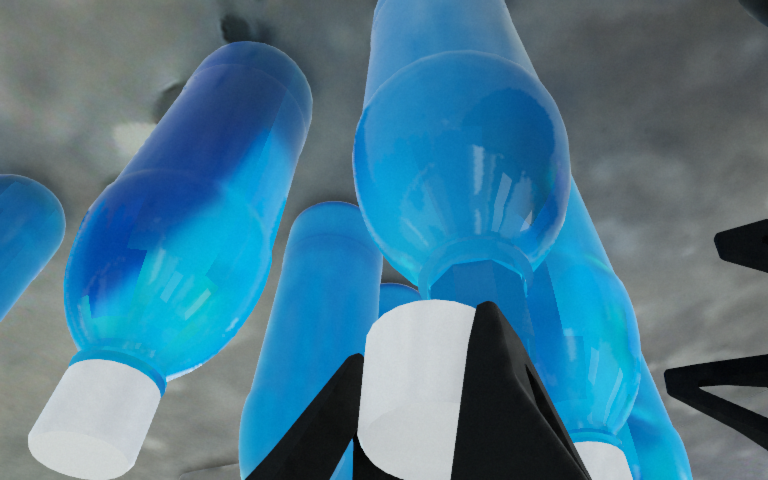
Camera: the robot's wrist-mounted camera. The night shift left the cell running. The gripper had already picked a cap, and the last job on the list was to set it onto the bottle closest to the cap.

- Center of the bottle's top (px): (485, 355)
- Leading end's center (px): (433, 348)
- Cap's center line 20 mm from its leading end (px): (436, 427)
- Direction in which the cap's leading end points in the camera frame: [0.04, -0.62, 0.79]
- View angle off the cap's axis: 49°
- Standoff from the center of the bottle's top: 4 mm
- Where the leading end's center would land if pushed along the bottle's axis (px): (432, 333)

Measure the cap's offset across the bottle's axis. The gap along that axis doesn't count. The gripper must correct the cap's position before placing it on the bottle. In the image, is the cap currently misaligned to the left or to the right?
To the left

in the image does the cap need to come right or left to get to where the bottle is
right

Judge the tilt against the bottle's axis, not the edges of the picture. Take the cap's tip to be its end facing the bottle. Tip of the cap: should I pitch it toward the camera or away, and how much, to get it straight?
Toward, 2°

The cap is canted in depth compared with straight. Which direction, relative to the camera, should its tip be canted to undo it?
Toward the camera

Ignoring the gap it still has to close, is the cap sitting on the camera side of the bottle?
Yes

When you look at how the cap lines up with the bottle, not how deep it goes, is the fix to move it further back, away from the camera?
Yes
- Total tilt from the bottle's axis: 2°
